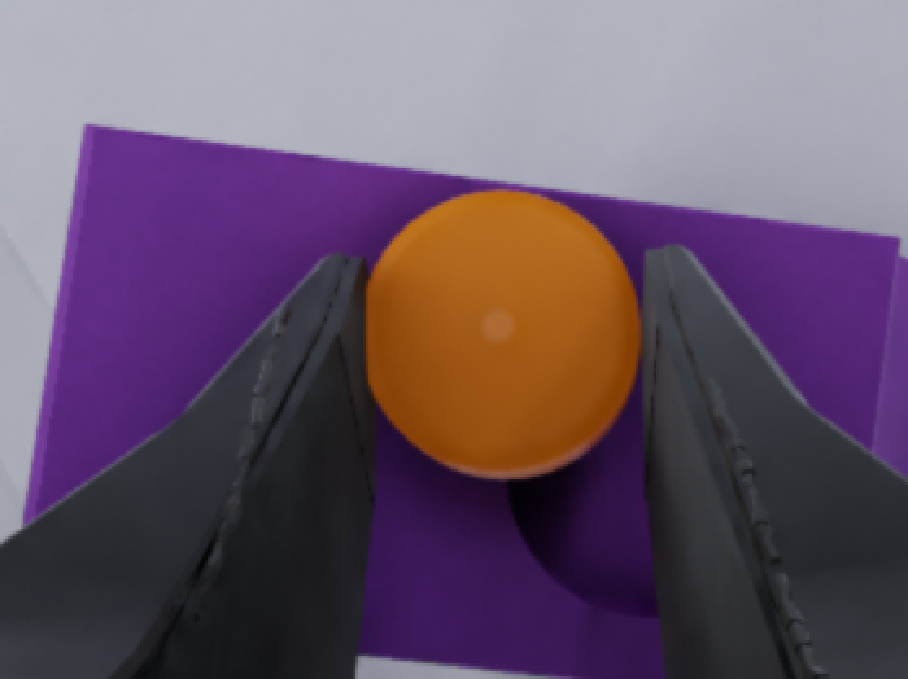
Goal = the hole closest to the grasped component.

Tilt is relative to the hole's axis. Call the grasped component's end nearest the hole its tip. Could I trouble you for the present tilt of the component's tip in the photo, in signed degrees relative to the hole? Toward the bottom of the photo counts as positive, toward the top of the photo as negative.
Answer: +11°

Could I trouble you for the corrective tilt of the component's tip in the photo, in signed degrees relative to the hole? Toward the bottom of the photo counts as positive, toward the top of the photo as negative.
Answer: -11°

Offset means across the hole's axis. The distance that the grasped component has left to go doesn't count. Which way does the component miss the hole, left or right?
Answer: left

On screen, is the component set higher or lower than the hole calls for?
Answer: higher

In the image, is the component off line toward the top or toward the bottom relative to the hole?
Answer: Toward the top

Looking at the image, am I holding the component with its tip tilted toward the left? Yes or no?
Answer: No
